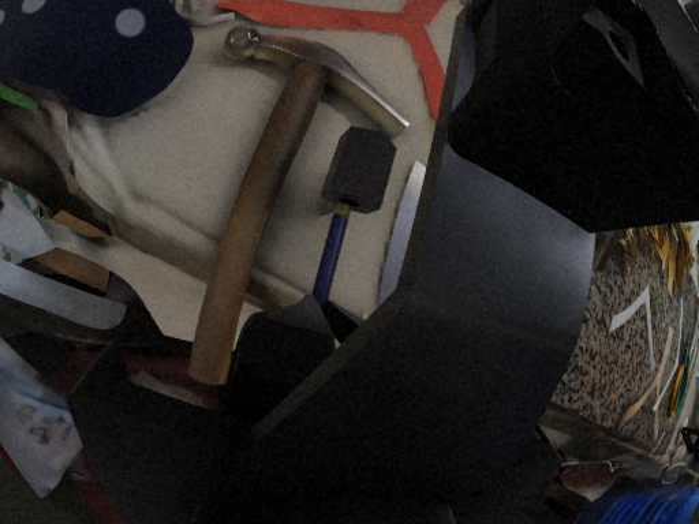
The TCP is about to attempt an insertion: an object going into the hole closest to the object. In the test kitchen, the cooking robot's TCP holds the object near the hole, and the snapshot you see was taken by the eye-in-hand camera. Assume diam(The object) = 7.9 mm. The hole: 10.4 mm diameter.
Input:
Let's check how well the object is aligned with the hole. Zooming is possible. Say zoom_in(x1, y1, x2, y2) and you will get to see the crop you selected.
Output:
zoom_in(280, 130, 420, 270)
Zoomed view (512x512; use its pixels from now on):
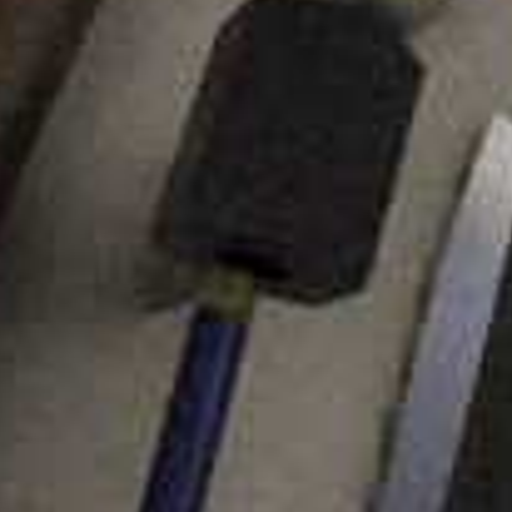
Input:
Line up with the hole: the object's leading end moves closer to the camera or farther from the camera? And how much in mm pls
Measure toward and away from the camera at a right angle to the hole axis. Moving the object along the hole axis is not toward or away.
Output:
Unclear from this view: somewhere between 6.0 mm closer and 4.0 mm farther. I'd look again from closer, or from another side.
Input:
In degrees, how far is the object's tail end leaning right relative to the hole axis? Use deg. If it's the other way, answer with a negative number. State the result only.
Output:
2
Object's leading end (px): (233, 277)
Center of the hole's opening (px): (253, 266)
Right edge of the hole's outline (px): (290, 277)
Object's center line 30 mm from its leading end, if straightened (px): (169, 487)
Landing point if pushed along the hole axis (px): (236, 266)
